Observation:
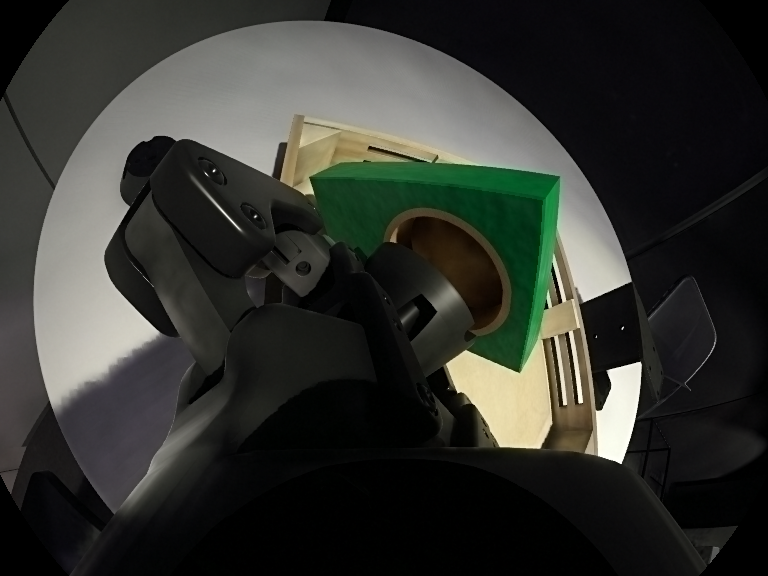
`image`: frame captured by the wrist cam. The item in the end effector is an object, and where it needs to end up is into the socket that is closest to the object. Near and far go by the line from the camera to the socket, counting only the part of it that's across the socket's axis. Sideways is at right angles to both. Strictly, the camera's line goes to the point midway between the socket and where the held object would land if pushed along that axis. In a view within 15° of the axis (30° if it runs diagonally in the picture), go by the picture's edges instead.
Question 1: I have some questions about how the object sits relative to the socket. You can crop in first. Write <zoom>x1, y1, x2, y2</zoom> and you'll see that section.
<zoom>340, 160, 580, 400</zoom>
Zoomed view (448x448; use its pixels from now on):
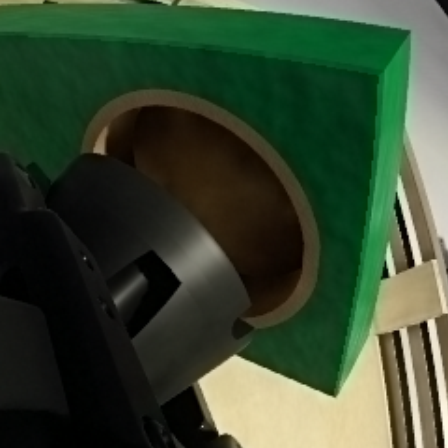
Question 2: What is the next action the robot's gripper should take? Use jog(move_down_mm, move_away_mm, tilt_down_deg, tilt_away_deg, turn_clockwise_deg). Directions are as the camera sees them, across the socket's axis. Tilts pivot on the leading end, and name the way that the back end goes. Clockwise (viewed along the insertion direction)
jog(-0.3, -4.8, 2, -14, 0)
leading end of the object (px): (153, 257)
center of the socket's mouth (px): (188, 221)
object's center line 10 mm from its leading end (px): (125, 284)
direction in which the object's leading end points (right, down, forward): [0.72, -0.63, 0.29]
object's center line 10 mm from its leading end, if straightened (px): (129, 282)
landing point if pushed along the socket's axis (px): (180, 230)
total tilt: 14°
